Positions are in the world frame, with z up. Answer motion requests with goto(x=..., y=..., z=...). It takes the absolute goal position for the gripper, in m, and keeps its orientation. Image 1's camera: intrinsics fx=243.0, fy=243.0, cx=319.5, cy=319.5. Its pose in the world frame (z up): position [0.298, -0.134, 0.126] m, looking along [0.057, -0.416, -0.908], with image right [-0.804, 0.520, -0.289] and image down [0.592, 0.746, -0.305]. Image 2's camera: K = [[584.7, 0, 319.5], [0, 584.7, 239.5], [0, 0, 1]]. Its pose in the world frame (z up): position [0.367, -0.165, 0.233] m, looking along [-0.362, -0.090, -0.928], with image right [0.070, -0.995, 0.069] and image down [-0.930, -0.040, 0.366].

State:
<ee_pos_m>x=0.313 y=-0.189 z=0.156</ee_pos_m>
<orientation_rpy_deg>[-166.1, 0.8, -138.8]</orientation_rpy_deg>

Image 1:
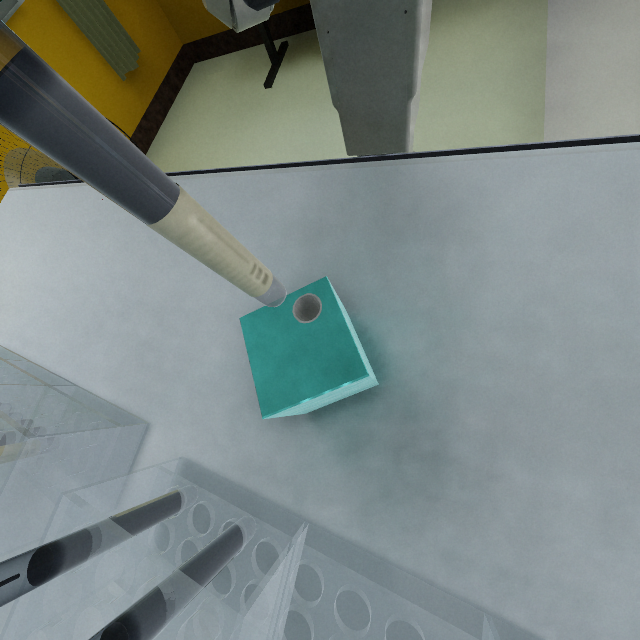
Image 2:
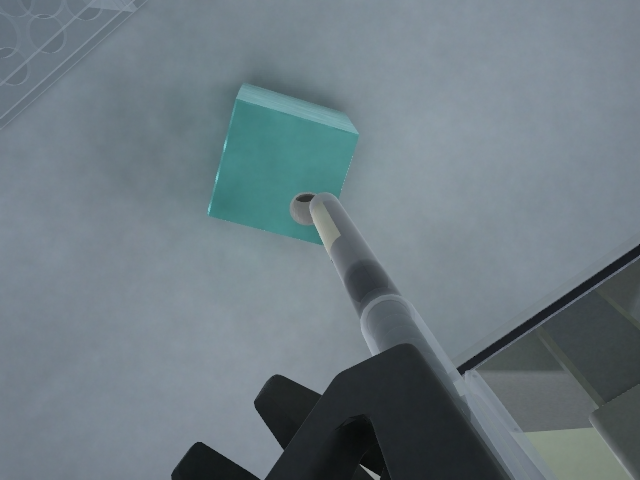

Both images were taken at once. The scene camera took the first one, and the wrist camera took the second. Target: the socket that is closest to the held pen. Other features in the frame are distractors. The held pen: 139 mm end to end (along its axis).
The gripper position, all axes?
x=0.313 y=-0.189 z=0.156

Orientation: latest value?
[-166.1, 0.8, -138.8]

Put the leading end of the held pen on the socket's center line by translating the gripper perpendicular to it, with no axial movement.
goto(x=0.308, y=-0.185, z=0.156)
